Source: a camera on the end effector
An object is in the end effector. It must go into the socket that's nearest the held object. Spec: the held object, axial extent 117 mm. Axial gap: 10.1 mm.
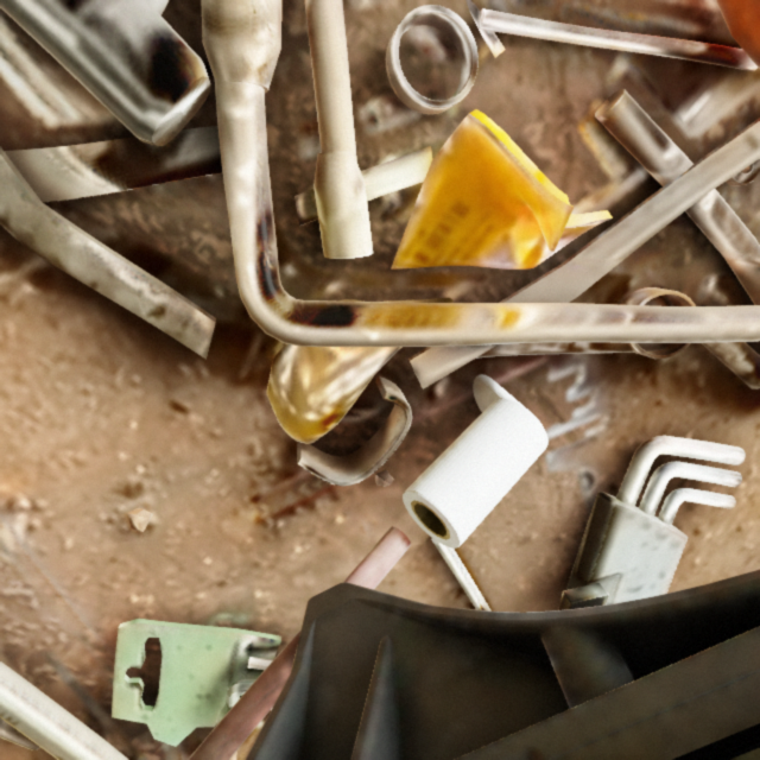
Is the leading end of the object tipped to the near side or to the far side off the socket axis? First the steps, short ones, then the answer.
If it were straight, the object would be seen about 73° from end-on
It's seen about 71° from end-on
Its back end leans 73 - 71 = 2° to the near side, so its leading end points to the far side
Final answer: far side

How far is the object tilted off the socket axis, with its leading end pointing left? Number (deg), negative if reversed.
3
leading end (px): (400, 536)
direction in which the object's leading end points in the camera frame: [0.64, -0.60, 0.48]
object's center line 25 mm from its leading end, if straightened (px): (340, 599)
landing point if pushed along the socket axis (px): (423, 512)
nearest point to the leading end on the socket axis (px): (408, 543)
